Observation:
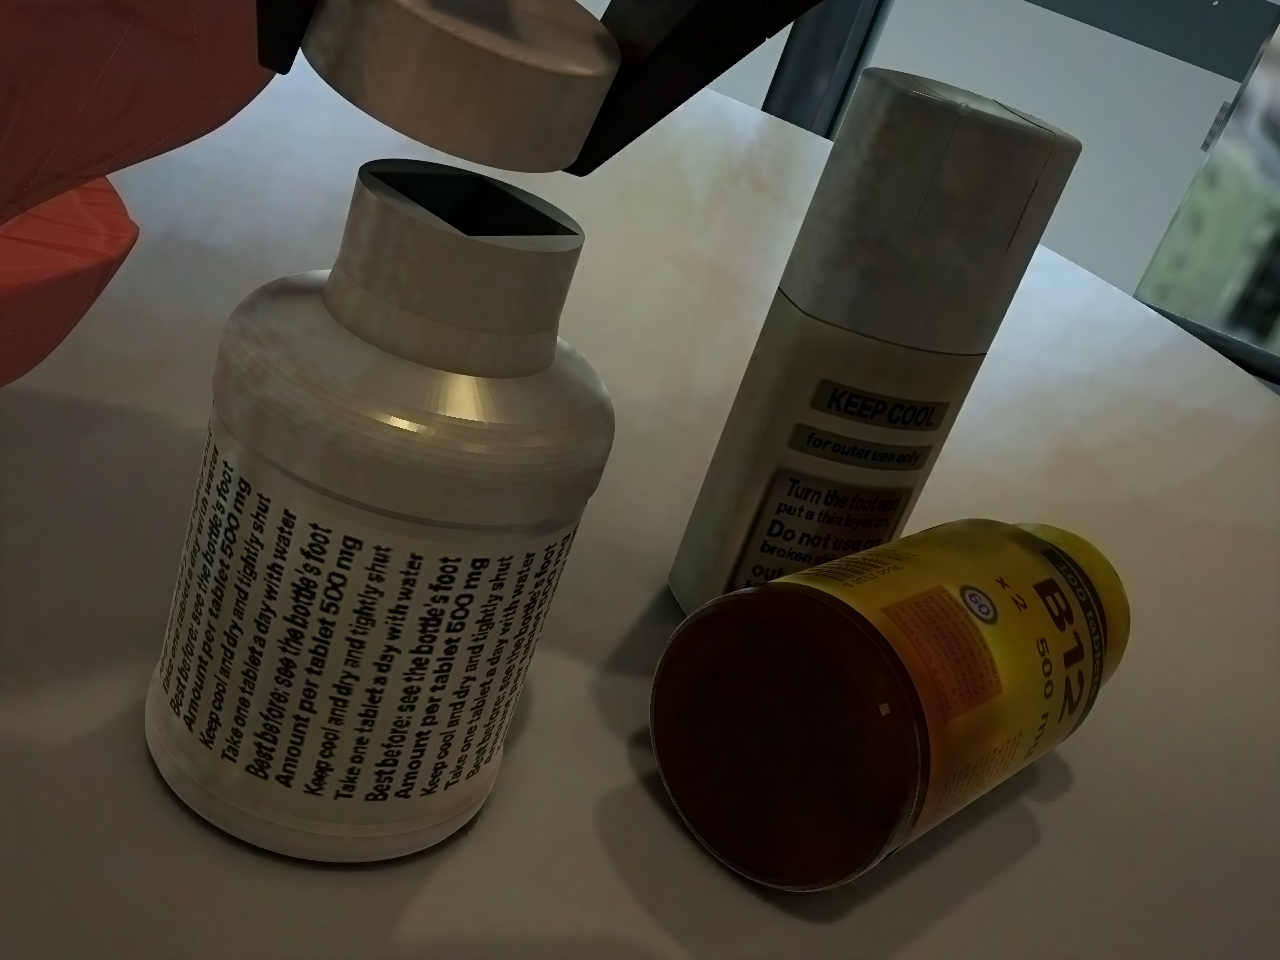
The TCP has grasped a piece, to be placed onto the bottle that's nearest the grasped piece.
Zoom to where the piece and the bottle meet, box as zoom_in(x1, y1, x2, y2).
zoom_in(50, 0, 660, 610)
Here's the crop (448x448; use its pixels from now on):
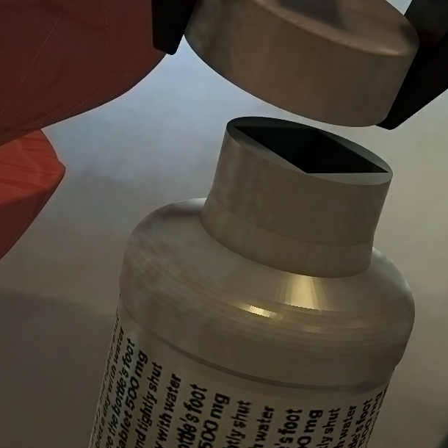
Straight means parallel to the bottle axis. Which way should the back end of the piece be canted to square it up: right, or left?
It should be canted left.
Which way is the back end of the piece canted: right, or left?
It's canted right.
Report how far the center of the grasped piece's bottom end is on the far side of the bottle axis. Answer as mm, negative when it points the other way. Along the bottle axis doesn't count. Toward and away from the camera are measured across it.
7
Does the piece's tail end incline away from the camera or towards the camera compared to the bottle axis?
towards
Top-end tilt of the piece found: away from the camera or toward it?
The top end is tilted 8° toward the camera.
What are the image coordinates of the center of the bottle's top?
(311, 149)
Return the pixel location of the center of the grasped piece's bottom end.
(289, 66)
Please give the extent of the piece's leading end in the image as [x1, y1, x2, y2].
[183, 10, 388, 127]
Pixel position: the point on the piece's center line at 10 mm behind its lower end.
(309, 16)
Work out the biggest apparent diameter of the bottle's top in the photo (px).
174 px
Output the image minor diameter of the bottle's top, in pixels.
48 px
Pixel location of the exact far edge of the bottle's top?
(315, 127)
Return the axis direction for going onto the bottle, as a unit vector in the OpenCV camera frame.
[-0.31, 0.85, 0.42]
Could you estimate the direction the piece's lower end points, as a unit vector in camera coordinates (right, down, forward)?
[-0.43, 0.74, 0.52]
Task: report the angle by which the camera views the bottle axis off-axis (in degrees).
74°
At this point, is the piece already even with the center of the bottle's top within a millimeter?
no
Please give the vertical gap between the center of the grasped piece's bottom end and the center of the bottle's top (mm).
12 mm
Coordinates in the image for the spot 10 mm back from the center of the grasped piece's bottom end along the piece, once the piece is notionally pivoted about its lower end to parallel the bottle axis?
(303, 12)
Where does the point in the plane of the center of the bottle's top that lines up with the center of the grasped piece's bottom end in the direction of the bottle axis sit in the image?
(274, 126)
